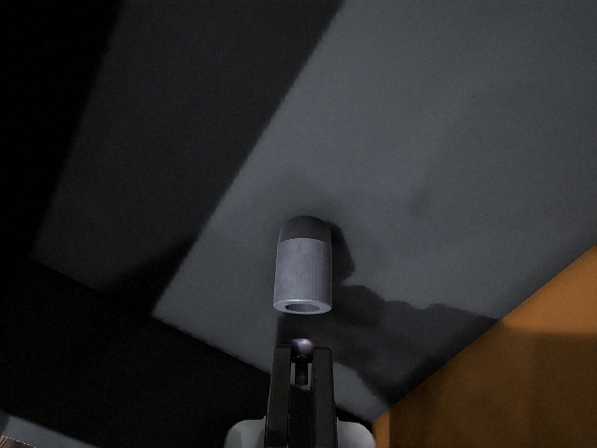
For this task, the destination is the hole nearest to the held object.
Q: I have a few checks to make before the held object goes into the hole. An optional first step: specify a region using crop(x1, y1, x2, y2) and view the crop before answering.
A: crop(230, 290, 370, 430)
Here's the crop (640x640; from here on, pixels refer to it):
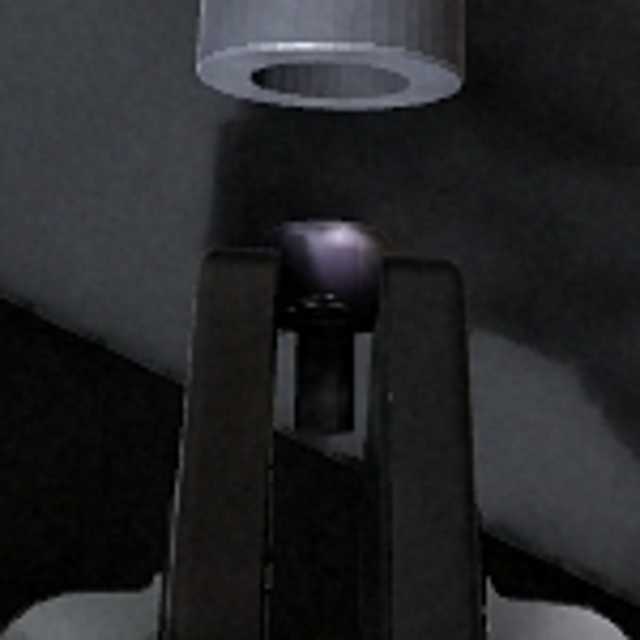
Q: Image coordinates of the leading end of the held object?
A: [327, 230]
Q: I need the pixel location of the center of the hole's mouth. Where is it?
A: [329, 81]
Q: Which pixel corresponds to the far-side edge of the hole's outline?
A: [329, 98]
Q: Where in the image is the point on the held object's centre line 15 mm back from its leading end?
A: [324, 417]
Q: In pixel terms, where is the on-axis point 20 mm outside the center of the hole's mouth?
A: [321, 320]
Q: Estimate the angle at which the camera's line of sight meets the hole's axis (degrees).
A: 77°
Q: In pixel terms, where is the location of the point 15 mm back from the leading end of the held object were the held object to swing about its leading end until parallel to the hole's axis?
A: [320, 418]
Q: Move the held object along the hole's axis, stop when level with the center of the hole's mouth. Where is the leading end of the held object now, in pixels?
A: [332, 87]
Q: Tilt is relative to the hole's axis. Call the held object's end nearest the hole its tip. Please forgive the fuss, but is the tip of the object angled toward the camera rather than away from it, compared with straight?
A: No
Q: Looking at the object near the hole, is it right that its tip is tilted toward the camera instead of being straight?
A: No
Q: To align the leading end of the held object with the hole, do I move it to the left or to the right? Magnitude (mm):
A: Left, 0.2 mm
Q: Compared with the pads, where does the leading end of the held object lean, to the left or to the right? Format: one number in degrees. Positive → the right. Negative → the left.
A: -1
